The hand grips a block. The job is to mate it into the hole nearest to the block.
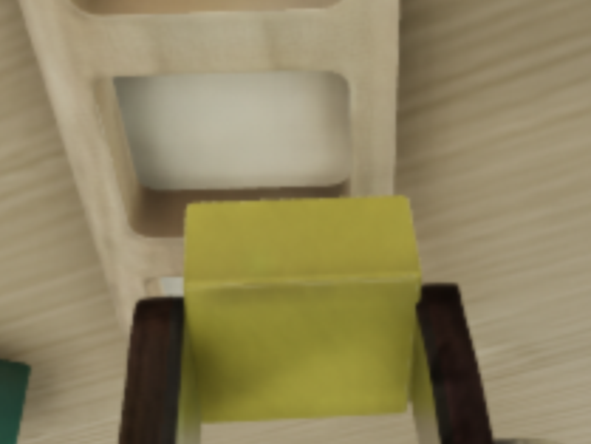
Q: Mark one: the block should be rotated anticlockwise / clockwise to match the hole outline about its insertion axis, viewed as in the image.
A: anticlockwise
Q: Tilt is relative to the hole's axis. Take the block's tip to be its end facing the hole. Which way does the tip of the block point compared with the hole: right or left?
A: Left
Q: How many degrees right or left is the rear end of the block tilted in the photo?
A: 3° right.
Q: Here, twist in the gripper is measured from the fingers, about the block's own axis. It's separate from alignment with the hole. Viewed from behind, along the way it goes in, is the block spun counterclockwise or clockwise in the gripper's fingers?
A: clockwise
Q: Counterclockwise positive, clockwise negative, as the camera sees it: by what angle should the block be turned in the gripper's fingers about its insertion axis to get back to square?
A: 3°
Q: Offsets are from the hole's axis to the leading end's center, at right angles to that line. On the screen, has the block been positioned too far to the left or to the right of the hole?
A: It has been positioned too far to the right.
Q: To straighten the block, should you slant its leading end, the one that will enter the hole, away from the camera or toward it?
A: toward
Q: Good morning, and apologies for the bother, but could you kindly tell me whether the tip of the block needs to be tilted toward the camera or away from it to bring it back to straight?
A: Toward
